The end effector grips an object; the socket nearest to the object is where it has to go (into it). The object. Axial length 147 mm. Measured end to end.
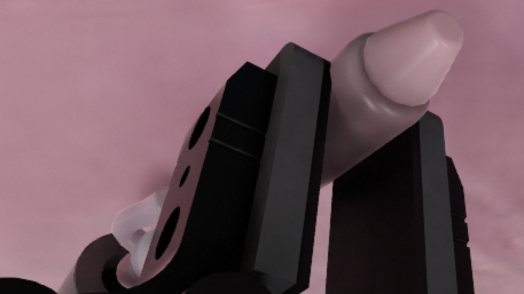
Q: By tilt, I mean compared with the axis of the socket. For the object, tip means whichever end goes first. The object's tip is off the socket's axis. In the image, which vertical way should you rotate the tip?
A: Down
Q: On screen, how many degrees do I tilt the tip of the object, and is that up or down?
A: 13°, down
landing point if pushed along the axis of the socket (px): (129,277)
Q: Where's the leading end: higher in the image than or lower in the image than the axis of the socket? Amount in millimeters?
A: lower, 0.2 mm
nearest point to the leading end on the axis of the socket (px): (130,271)
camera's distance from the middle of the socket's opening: 20.5 cm
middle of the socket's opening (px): (126,275)
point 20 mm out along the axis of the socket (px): (149,246)
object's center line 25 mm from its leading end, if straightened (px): (162,234)
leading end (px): (133,272)
